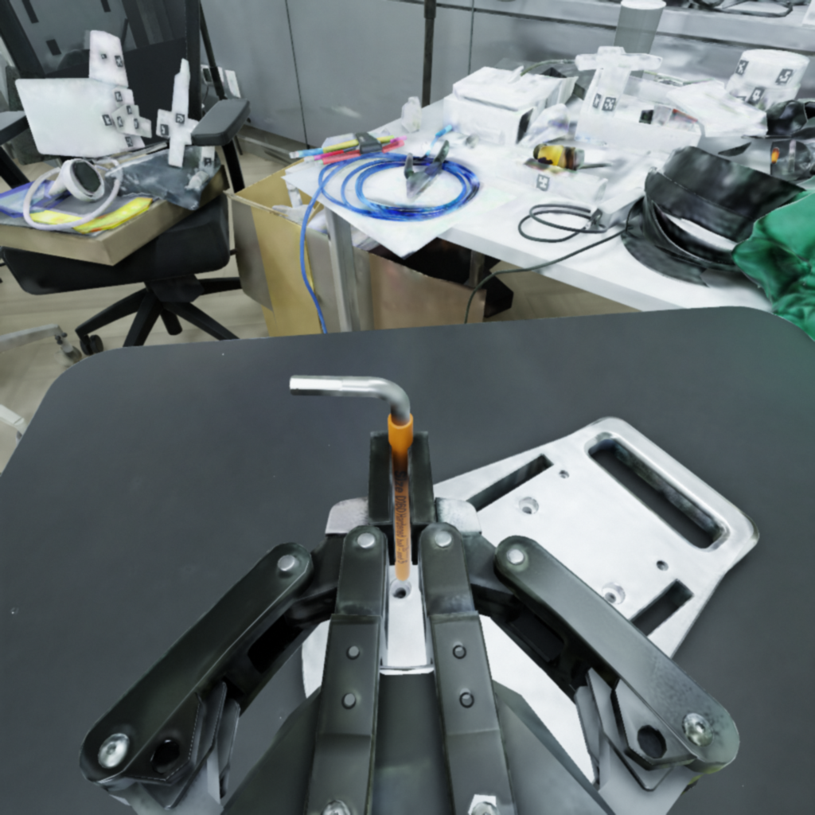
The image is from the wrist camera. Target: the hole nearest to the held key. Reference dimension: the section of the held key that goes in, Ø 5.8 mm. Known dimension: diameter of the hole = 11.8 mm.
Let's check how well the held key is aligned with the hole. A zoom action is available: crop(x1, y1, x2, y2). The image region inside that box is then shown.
crop(340, 530, 480, 670)
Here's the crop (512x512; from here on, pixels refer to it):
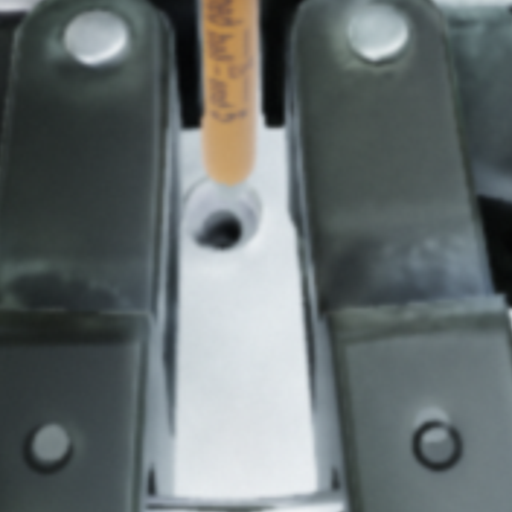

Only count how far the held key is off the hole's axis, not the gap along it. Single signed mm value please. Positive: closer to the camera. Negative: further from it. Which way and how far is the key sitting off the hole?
10

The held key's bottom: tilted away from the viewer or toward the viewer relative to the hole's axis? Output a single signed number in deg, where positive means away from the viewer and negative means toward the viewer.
+5.0

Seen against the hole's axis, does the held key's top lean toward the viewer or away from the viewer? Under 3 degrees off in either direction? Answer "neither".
Toward

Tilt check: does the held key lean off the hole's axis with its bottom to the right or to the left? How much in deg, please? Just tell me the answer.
0.4 degrees left

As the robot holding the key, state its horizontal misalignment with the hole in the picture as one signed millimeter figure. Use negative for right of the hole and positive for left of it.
-1 mm
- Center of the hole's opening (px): x=221, y=212
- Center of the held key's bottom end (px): x=229, y=186
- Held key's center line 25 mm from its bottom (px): x=228, y=120
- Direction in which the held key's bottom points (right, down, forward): [0.00, 0.62, 0.79]
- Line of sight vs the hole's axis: 23.7 degrees
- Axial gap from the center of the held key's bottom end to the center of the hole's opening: 31 mm
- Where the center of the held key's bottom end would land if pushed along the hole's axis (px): x=233, y=273
